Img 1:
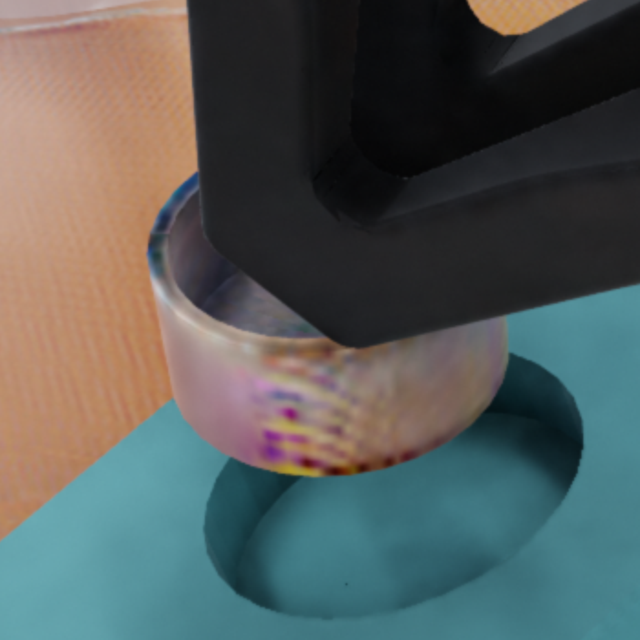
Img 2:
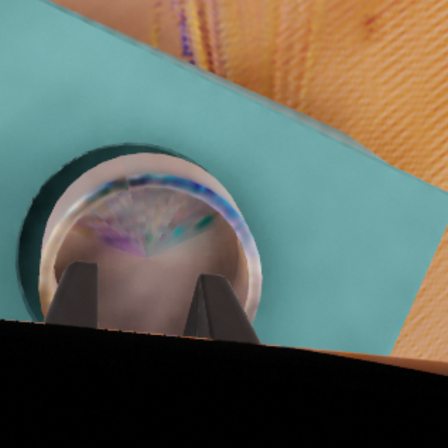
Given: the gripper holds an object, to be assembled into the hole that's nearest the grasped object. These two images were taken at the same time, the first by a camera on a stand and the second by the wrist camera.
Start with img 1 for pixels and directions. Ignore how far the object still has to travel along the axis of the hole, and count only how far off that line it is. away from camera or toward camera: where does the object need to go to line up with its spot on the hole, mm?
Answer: toward camera, 1.6 mm
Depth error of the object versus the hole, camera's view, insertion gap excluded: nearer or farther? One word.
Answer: farther
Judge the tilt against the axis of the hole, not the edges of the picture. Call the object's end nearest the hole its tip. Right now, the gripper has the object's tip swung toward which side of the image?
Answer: Left
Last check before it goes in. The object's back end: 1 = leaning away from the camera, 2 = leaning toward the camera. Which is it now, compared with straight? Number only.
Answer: 2
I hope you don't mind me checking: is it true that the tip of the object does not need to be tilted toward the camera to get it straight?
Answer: No
